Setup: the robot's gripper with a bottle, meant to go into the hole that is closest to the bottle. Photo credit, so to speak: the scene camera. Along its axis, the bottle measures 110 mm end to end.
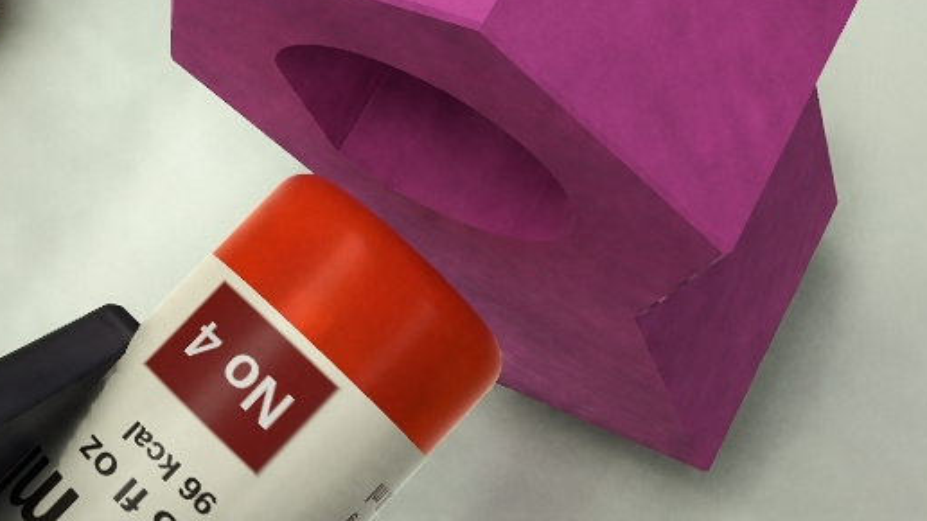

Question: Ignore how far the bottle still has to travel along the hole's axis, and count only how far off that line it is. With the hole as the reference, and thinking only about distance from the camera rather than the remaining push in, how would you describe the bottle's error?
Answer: Further from the camera than the target

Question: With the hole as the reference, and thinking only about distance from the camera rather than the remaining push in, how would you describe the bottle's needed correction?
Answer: Closer to the camera
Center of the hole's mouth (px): (420, 146)

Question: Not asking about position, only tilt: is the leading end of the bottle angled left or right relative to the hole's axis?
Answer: Right

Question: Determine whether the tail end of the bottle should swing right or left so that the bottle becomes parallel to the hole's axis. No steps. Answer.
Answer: Right

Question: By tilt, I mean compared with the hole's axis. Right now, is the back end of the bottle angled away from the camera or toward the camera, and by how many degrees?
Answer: Away from the camera, 9 degrees

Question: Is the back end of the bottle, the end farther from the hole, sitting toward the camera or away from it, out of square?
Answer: Away from it
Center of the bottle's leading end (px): (408, 259)
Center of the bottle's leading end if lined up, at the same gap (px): (378, 218)
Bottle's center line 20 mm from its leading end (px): (285, 391)
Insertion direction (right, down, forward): [0.49, -0.82, 0.31]
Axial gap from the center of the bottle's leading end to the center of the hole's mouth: 9.3 mm
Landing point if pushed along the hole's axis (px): (447, 190)
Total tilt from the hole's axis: 16°
